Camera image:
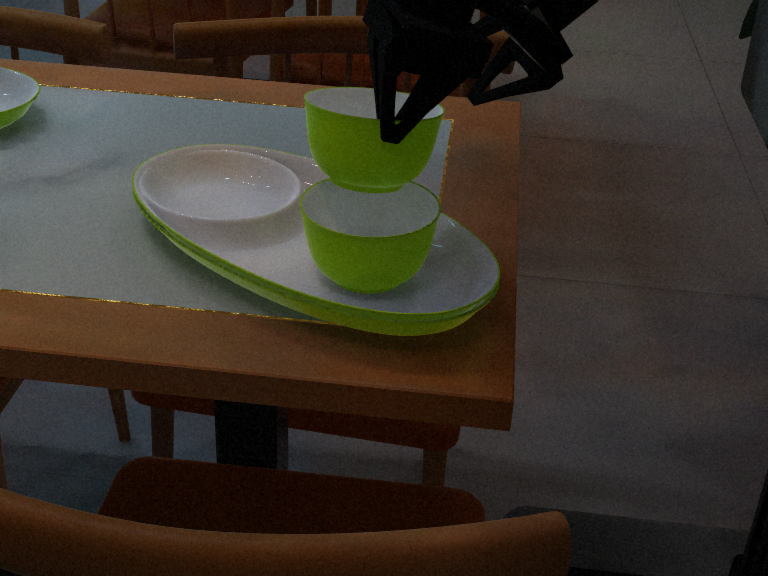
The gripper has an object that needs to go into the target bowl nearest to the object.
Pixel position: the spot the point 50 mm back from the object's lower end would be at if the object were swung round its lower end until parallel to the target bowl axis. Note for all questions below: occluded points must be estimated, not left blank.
(368, 125)
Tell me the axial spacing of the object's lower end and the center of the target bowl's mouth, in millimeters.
5.3 mm
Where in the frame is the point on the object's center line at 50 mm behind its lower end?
(372, 122)
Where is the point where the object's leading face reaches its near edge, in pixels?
(366, 192)
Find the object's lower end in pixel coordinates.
(366, 181)
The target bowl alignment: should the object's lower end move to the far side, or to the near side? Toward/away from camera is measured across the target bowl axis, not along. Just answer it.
Near side
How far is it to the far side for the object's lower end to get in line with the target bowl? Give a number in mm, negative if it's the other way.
-29.3
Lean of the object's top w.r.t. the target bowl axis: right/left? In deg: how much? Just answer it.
Right, 3.3 deg
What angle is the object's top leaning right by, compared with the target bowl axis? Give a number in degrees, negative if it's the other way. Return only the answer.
3.3
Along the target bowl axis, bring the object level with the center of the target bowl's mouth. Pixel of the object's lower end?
(366, 187)
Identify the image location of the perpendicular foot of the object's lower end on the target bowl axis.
(370, 198)
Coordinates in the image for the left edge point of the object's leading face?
(329, 178)
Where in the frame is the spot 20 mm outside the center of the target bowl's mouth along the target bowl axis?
(371, 181)
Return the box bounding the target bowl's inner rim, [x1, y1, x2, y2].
[301, 174, 438, 236]
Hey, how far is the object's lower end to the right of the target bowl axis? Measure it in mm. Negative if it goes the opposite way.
-3.8
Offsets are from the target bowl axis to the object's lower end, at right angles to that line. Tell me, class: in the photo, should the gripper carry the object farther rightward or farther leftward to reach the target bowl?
It should carry it farther rightward.
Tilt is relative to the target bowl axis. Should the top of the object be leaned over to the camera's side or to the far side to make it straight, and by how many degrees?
To the camera's side, 9.1 degrees.
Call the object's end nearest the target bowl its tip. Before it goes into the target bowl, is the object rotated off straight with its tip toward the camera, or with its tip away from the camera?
It's rotated with its tip toward the camera.
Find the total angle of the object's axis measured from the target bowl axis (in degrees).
9.7 deg
